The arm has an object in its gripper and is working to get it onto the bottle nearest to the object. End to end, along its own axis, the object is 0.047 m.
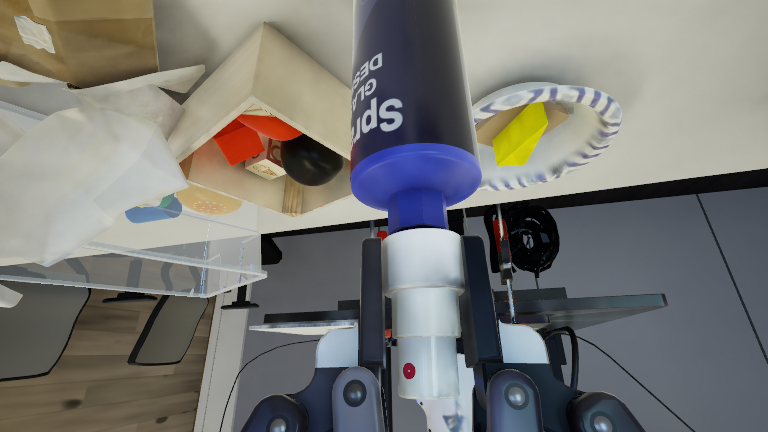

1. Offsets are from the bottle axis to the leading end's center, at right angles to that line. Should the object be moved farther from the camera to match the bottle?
Yes
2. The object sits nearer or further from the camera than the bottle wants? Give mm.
Nearer, 6.9 mm.
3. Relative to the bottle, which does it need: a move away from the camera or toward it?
away
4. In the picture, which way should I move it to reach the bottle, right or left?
left
